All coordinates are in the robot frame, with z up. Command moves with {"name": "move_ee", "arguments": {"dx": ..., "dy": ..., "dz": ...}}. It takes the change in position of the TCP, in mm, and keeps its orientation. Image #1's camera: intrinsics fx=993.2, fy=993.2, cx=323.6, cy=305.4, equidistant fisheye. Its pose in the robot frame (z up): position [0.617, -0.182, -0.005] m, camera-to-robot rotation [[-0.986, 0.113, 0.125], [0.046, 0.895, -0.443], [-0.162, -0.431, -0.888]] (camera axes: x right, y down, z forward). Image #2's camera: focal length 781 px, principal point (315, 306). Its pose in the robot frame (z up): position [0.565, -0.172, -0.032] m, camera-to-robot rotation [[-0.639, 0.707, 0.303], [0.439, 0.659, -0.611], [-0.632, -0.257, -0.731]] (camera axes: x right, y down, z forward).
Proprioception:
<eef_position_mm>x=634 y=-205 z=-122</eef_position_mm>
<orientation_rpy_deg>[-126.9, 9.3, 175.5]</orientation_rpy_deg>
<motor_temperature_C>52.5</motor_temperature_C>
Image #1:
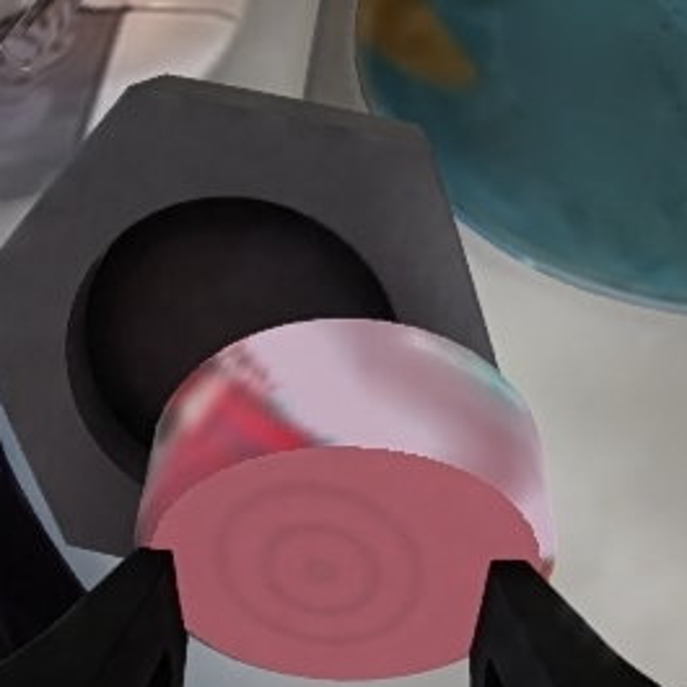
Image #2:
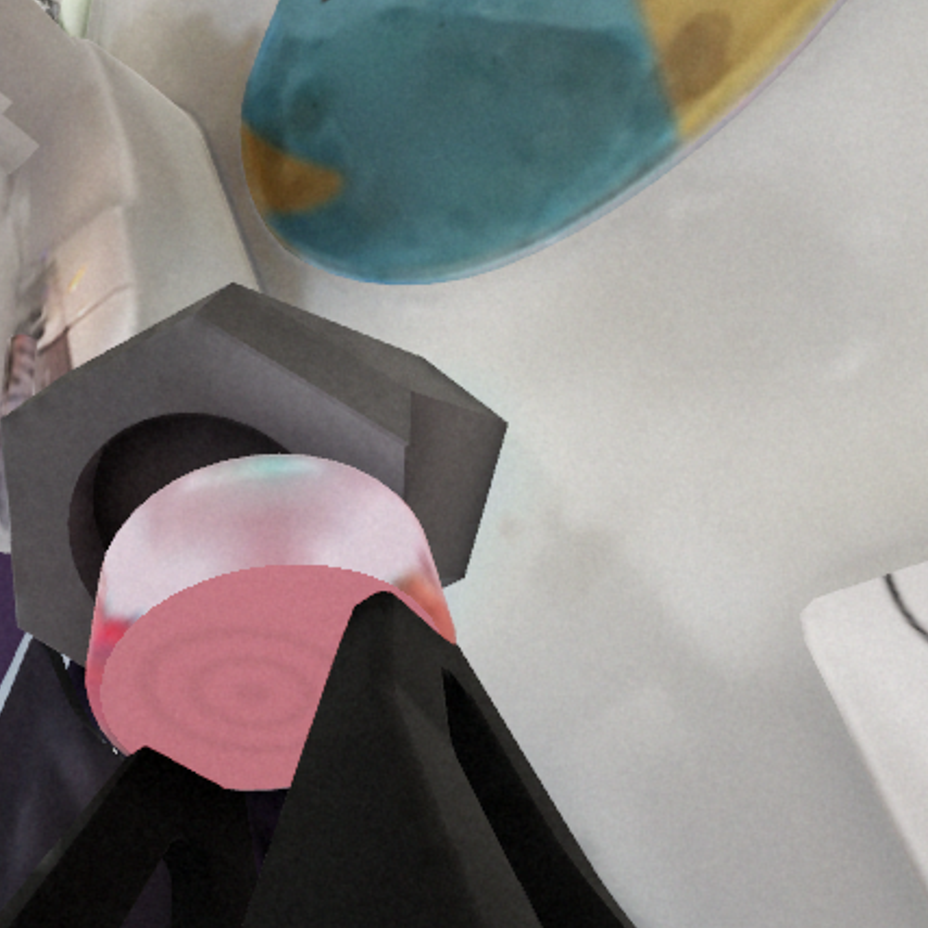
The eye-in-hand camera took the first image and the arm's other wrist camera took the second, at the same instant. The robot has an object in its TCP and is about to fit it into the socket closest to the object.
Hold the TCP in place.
{"name": "move_ee", "arguments": {"dx": 0, "dy": 0, "dz": 0}}

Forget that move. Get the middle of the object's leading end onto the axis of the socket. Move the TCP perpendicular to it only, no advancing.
{"name": "move_ee", "arguments": {"dx": 15, "dy": -5, "dz": 6}}
